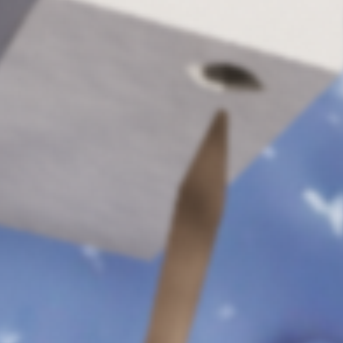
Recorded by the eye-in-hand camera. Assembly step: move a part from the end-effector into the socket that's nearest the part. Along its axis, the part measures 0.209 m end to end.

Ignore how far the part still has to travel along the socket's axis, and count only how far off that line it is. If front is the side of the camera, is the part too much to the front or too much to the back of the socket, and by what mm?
Too much to the back, 2.8 mm.
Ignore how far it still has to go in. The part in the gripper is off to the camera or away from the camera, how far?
Away from the camera, 2.8 mm.
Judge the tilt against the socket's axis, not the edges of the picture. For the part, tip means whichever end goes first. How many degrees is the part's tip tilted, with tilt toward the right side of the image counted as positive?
7°
